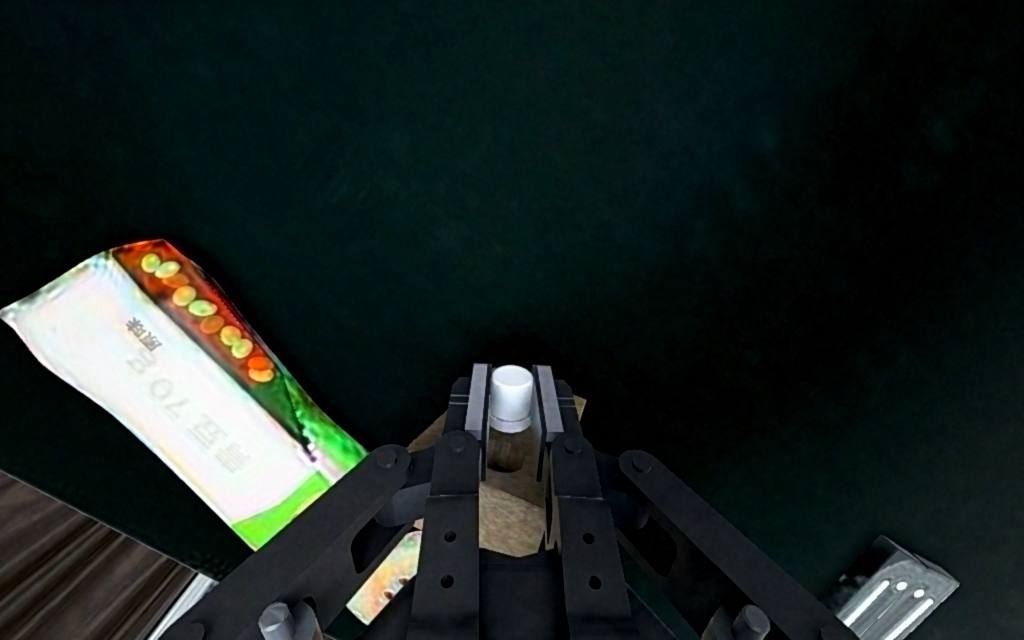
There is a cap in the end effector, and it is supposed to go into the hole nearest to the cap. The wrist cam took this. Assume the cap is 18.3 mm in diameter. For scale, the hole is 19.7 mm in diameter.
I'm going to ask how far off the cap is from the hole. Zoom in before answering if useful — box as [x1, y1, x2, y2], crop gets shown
[420, 330, 570, 480]
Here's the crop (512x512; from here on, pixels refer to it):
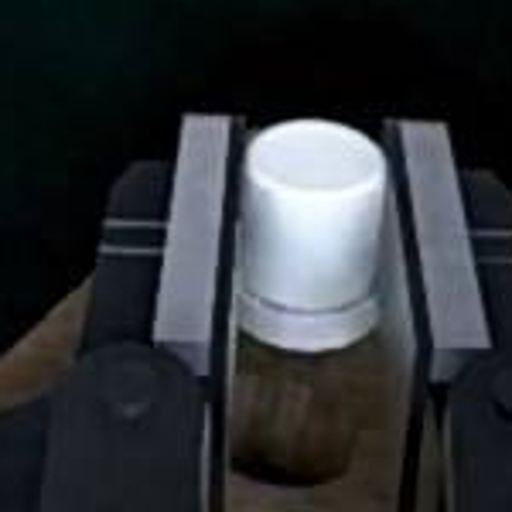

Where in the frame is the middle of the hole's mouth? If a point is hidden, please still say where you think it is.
[271, 427]

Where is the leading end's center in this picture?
[303, 296]

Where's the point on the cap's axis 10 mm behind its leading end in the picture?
[309, 224]

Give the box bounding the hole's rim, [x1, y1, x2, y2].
[182, 373, 359, 487]

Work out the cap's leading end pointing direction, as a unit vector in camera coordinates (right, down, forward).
[-0.07, 0.90, 0.44]

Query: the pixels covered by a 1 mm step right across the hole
9.1

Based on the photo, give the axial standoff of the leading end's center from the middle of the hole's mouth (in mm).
12.1

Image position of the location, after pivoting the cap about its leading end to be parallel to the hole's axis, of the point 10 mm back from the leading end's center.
[324, 217]

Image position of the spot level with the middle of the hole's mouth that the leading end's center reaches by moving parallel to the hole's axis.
[278, 388]

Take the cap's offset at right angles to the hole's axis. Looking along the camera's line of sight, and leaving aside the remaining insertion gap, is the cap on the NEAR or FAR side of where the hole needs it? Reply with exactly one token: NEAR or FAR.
FAR

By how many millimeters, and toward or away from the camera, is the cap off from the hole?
7.7 mm away from the camera.

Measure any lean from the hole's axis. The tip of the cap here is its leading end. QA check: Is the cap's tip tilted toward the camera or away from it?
The tip is tilted 11° away from the camera.

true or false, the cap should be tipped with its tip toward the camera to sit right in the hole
true
